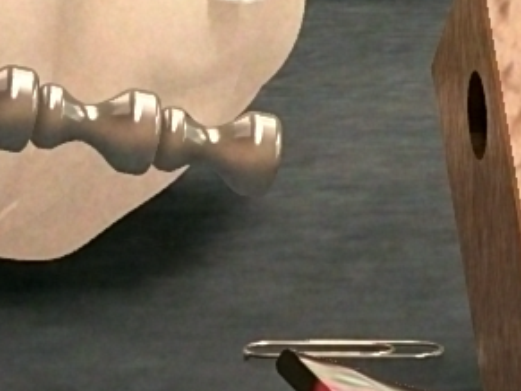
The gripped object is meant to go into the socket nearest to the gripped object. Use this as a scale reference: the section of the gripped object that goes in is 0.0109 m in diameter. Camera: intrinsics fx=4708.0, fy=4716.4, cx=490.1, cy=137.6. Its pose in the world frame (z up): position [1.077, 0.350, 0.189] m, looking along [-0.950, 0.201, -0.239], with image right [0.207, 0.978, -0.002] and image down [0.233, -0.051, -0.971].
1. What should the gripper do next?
Swing the gripped object's rear end 13° toward the bottom of the picture and 4° away from the viewer, pivoting on its leading end. Shift the gripped object 3.9 mm toward the top of the picture and 3.2 mm toward the viewer. Then slide it straight in.
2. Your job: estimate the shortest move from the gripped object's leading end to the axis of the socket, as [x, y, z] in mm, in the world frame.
[2.2, 0.0, 4.5]
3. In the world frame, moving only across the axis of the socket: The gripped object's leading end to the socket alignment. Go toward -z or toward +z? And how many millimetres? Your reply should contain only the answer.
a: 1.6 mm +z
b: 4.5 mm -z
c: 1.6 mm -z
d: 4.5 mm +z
d
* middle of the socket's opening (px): (477, 115)
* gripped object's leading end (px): (272, 157)
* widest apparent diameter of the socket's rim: 90 px
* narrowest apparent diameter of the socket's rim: 19 px
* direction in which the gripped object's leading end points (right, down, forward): [0.94, 0.17, 0.29]
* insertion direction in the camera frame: [0.97, -0.06, 0.22]
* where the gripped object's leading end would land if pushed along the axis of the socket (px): (473, 145)
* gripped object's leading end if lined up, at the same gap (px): (274, 126)
